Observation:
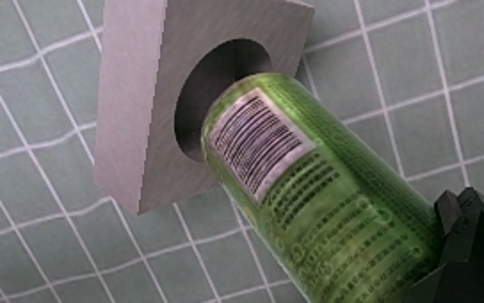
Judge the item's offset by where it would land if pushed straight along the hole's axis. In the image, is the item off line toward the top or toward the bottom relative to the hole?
Toward the bottom
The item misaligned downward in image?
Yes
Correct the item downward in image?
No
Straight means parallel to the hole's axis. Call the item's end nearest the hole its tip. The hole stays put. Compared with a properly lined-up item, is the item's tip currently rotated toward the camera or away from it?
The tip is rotated 11° away from the camera.
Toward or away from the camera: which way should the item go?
Toward the camera
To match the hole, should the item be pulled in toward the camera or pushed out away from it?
Pulled in
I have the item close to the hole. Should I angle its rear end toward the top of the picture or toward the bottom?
Top
